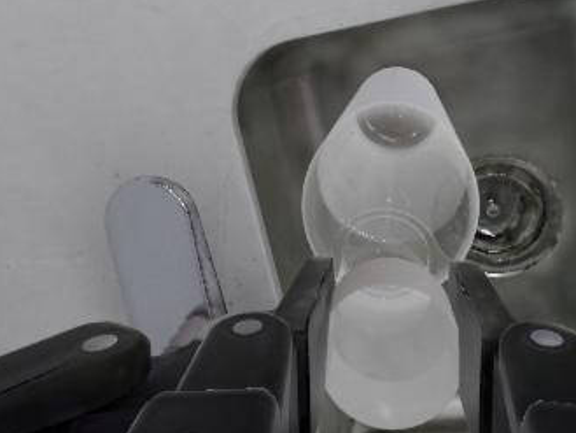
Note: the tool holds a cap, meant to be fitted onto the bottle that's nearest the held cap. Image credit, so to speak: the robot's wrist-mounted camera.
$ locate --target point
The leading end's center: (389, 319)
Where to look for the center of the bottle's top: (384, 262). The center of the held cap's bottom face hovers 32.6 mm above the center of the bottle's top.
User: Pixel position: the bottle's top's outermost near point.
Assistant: (387, 210)
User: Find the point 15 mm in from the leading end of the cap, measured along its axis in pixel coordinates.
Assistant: (389, 351)
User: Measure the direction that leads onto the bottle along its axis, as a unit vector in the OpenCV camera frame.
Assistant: [0.09, -0.23, 0.97]
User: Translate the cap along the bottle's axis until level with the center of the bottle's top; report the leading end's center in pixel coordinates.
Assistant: (392, 253)
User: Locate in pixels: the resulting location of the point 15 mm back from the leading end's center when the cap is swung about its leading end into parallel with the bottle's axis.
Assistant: (387, 365)
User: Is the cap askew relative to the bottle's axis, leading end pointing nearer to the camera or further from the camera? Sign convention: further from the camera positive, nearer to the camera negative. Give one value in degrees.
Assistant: 11.7
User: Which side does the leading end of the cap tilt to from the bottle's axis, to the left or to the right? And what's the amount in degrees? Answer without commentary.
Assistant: Left, 0.9°
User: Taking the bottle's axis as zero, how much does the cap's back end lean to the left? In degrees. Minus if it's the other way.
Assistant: -0.9
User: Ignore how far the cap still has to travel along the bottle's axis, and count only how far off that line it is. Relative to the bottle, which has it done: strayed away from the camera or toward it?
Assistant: toward
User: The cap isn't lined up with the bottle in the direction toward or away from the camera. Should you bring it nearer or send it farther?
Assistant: Farther
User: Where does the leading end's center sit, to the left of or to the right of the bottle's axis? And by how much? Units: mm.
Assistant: Right, 2.1 mm
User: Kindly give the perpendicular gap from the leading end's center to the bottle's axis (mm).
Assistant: 3.6 mm
